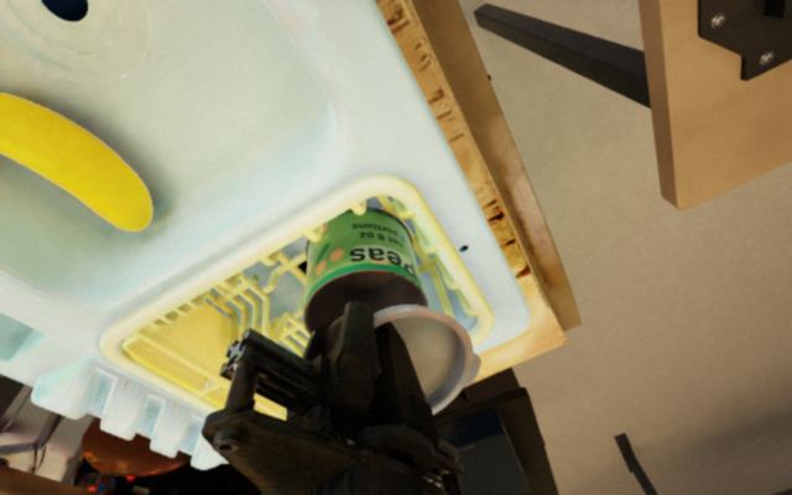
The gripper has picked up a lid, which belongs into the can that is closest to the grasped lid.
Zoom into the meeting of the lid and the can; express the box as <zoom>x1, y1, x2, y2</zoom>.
<zoom>240, 185, 550, 495</zoom>
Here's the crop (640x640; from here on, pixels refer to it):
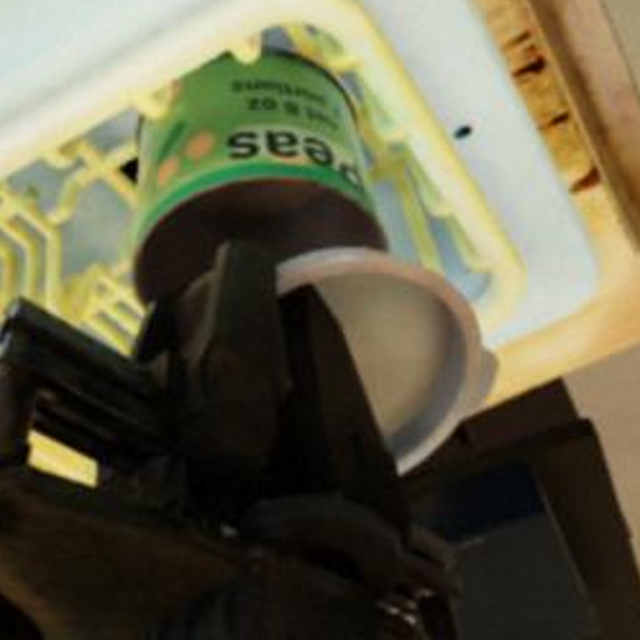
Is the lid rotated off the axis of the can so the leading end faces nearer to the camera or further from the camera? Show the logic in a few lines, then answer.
Leading end at [328, 358]
10 mm back along its center line: [340, 388]
If it were straight, that would be at [334, 396]
The difference has a component of 5.7 px nearer to the camera
At about 2.71 px/mm, that's 5.7 / 2.71 = 2.1 mm
Its tail end leans asin(2.1 / 10) = 12° that way, so its leading end points further from the camera
So: Further
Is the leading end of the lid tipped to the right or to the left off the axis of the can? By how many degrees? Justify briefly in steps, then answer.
Leading end at [328, 358]
10 mm back along its center line: [340, 388]
If it were straight, that would be at [334, 396]
The difference has a component of 6.3 px to the right
At about 4.68 px/mm, that's 6.3 / 4.68 = 1.3 mm
Its tail end leans asin(1.3 / 10) = 7° that way, so its leading end points to the left
So: 7 deg left
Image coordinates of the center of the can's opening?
[262, 272]
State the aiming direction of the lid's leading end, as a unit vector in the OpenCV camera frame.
[-0.25, -0.40, 0.88]
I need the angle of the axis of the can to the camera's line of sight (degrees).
48
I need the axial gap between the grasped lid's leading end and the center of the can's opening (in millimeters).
26.6
